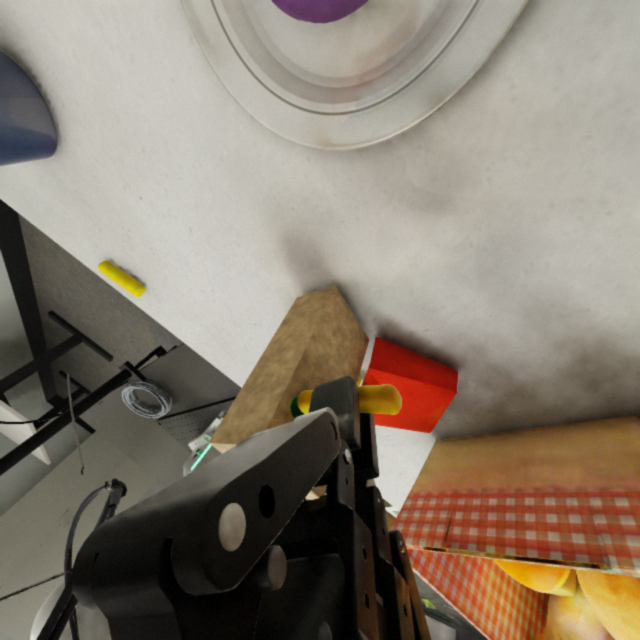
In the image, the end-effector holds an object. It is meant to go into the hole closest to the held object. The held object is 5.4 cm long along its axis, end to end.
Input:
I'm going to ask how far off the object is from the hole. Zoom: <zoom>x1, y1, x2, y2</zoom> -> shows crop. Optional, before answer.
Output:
<zoom>260, 340, 380, 460</zoom>
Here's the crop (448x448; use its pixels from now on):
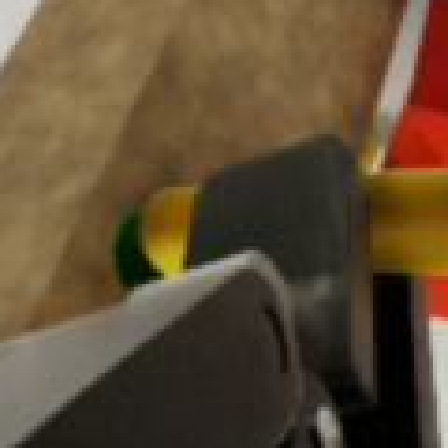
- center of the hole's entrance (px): (150,261)
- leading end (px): (161,236)
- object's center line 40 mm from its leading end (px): (406,227)
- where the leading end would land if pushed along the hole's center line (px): (156,237)
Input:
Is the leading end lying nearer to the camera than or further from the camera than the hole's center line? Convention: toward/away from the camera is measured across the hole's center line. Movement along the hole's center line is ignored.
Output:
further
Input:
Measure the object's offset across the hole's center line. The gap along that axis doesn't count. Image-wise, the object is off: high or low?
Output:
High
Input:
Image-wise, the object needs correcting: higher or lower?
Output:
Lower
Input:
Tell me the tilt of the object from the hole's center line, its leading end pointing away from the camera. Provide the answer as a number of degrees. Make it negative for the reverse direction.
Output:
+1
